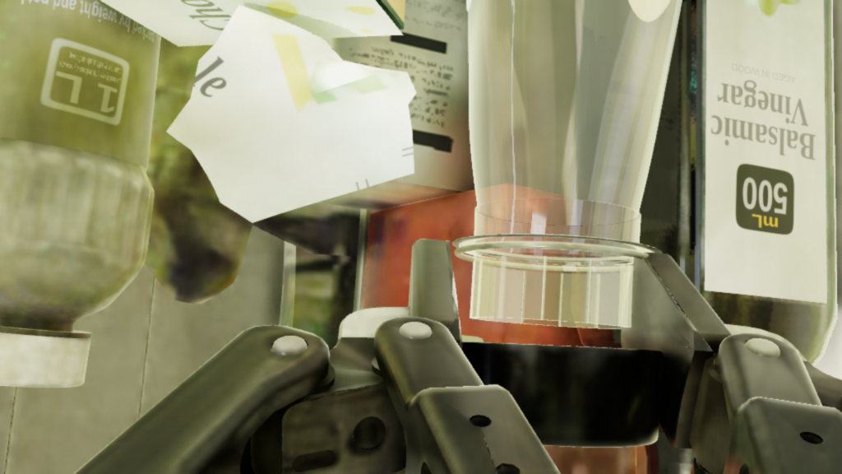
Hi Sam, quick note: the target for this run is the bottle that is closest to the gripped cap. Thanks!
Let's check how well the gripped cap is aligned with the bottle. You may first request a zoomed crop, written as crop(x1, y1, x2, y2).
crop(350, 64, 760, 474)
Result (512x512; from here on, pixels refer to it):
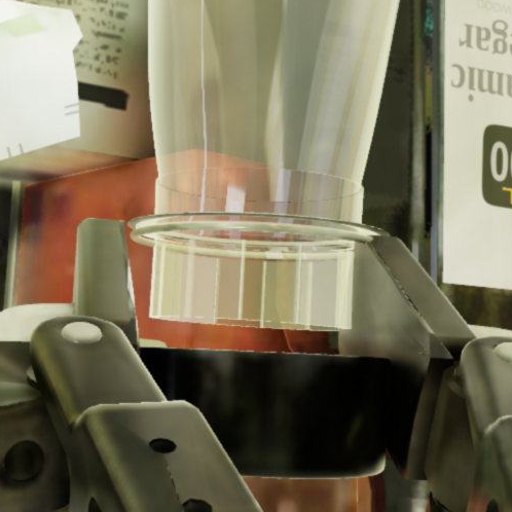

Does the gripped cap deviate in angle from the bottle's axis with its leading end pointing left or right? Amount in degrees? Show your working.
Leading end at (247, 351)
10 mm back along its center line: (245, 420)
If it were straight, that would be at (243, 420)
The difference has a component of 1.6 px right
At about 6.95 px/mm, that's 1.6 / 6.95 = 0.2 mm
Its back end leans asin(0.2 / 10) = 1° that way, so its leading end points left
Final answer: left, 1°

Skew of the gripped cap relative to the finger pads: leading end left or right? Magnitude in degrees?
0°
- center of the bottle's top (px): (251, 323)
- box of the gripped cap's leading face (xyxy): [109, 344, 390, 358]
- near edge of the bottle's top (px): (251, 319)
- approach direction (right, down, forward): [0.07, -0.99, 0.13]
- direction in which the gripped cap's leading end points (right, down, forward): [0.05, -0.99, 0.13]
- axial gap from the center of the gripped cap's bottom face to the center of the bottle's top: 4.9 mm
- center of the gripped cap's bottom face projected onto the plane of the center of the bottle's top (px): (248, 318)
